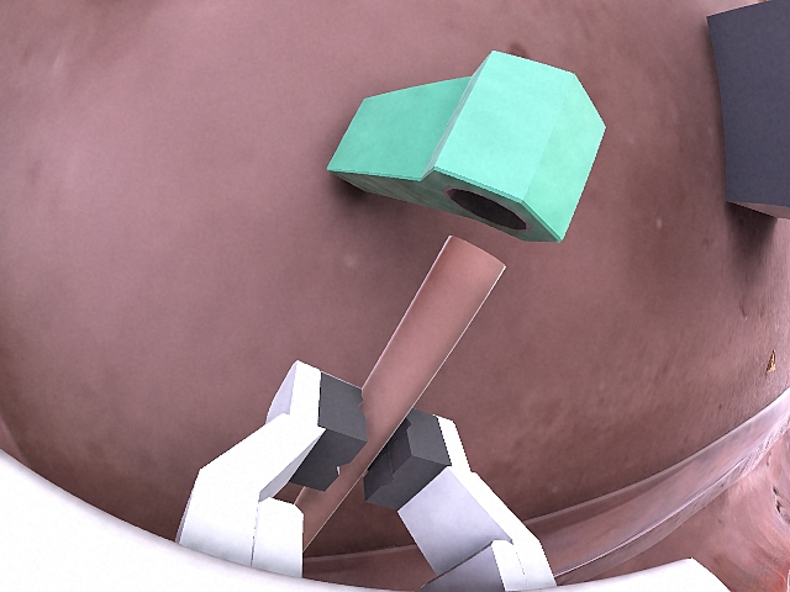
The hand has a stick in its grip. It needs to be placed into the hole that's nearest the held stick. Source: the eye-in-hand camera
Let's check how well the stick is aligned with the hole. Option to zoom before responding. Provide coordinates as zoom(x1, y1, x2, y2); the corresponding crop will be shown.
zoom(300, 120, 620, 440)
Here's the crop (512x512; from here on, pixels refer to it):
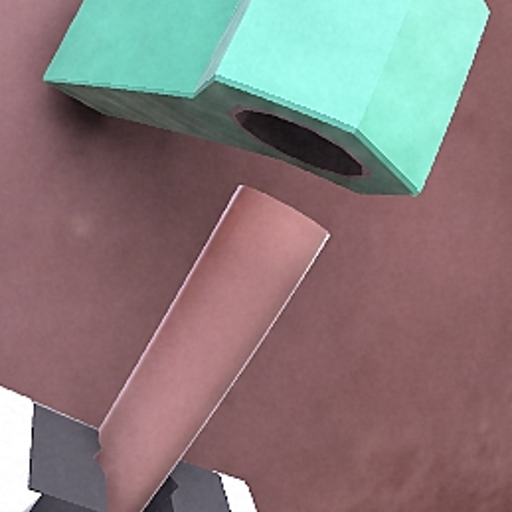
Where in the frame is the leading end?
[284, 210]
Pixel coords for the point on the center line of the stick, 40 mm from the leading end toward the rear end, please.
[120, 492]
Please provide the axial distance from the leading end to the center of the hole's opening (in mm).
8.5 mm
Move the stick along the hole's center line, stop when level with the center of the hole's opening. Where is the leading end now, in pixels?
[314, 145]
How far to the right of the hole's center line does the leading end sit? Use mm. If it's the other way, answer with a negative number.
1.8
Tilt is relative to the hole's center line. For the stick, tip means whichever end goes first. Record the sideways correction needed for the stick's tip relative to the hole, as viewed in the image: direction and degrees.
Left, 3°
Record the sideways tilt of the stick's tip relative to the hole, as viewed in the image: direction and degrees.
Right, 3°
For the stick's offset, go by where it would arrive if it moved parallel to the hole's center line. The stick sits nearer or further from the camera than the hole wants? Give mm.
Nearer, 3.0 mm.
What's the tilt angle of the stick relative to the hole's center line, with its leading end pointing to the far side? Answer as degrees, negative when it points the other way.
-1
